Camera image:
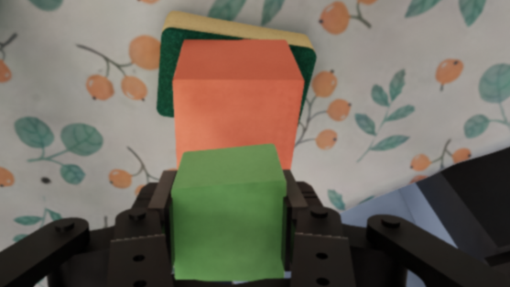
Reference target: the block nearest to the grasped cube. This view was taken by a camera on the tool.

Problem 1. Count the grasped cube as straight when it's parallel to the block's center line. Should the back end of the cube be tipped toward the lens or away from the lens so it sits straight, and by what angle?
Away from the lens, 16.1°
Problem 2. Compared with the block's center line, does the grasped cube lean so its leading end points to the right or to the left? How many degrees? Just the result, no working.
1.1 deg left
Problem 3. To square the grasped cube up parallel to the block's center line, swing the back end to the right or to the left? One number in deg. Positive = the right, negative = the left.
-1.1
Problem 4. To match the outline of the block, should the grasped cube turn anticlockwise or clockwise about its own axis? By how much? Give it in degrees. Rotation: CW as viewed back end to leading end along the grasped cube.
0.9 deg clockwise
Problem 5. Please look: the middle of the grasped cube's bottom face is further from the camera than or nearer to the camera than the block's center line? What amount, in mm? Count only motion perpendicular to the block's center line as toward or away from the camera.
14.0 mm nearer
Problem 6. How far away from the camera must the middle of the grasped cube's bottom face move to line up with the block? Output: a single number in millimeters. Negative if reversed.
+14.0
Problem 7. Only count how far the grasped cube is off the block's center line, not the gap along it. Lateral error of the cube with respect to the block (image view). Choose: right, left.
Left
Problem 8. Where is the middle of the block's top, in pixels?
x=236, y=137
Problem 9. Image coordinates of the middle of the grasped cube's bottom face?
x=228, y=186
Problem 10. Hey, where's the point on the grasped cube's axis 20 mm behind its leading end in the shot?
x=229, y=207
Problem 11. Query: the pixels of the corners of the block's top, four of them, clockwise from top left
x=171, y=77, x=304, y=79, x=291, y=187, x=177, y=186
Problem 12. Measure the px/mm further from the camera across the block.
1.5
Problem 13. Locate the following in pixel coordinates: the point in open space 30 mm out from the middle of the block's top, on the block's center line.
x=237, y=168
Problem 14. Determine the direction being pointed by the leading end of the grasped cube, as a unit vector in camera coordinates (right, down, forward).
[-0.03, -0.26, 0.97]
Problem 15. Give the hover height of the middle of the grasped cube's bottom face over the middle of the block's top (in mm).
61.4
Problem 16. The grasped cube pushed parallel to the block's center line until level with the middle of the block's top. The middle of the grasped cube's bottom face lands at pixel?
x=227, y=115
